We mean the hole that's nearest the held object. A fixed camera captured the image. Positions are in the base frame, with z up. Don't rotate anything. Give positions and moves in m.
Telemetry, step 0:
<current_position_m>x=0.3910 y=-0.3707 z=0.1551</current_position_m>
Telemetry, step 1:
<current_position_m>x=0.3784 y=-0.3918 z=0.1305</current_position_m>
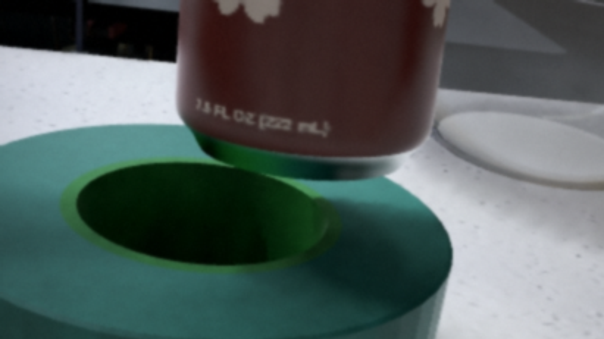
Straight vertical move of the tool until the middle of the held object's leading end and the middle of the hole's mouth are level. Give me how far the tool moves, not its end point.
x=0.0000 y=0.0000 z=-0.0186
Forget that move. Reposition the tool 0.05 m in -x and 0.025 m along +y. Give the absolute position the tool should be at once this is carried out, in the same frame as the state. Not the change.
x=0.3284 y=-0.3668 z=0.1305
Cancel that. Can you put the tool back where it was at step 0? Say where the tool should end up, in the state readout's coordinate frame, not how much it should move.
x=0.3910 y=-0.3707 z=0.1551
